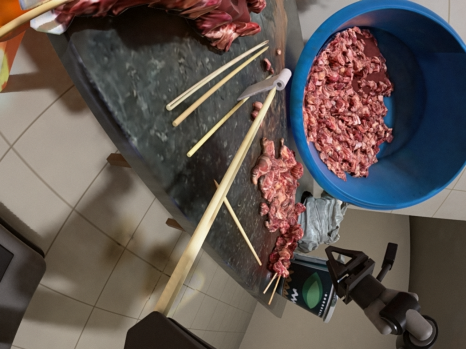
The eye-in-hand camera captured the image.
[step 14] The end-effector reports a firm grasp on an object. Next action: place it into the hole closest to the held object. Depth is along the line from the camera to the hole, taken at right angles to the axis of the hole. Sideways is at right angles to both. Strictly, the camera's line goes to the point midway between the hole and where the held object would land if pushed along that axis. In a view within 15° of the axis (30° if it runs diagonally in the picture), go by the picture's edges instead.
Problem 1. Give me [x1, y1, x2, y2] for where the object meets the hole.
[220, 30, 320, 130]
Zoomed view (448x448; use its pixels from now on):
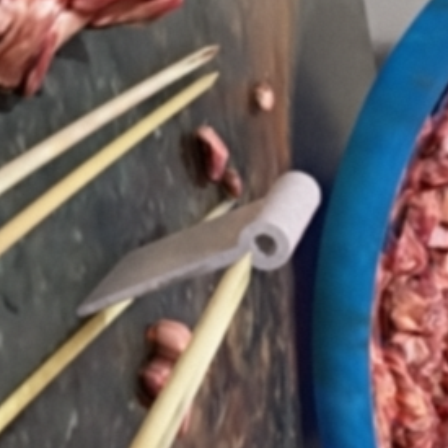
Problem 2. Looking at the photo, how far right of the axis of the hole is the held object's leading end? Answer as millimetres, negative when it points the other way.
-1.7
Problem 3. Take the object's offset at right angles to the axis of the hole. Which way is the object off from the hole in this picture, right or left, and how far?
Left, 1.7 mm
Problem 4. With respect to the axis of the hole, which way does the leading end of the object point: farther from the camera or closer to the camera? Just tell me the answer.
Farther
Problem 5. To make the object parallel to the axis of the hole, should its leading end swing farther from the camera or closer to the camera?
Closer
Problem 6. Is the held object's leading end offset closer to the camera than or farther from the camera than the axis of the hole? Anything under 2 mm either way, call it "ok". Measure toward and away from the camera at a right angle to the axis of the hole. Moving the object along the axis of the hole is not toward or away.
ok
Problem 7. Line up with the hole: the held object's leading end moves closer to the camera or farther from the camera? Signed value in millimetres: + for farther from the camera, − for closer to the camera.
0.2
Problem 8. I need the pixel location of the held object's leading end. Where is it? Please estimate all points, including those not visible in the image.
x=250, y=252
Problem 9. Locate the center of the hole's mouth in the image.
x=264, y=245
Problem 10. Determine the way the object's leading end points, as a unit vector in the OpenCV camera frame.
[0.33, -0.66, 0.67]
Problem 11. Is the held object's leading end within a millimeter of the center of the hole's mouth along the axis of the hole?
No
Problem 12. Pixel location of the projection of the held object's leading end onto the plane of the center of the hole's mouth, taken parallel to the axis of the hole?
x=257, y=240
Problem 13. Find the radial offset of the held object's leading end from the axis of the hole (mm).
1.8 mm
